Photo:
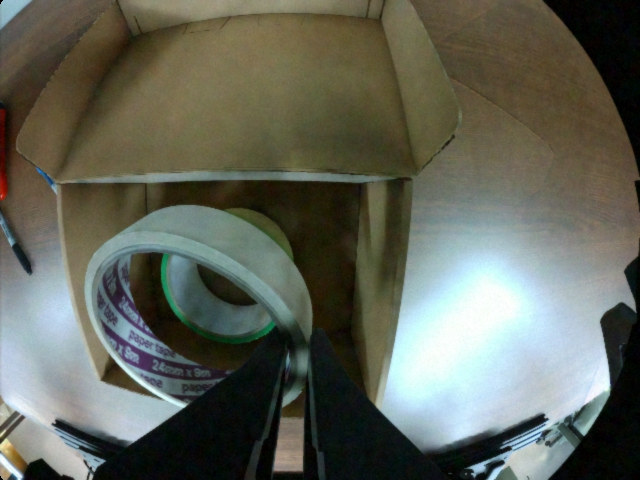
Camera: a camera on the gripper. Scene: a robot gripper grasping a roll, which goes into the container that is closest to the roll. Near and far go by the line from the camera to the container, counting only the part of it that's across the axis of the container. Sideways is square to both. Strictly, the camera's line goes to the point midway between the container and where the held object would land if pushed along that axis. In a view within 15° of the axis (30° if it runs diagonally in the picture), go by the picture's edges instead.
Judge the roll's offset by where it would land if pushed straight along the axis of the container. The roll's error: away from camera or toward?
Toward the camera.
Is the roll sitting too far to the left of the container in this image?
No
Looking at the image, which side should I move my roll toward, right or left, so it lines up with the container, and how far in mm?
Left, 1 mm
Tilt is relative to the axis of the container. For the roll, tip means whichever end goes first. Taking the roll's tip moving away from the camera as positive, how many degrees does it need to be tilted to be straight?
10.1°
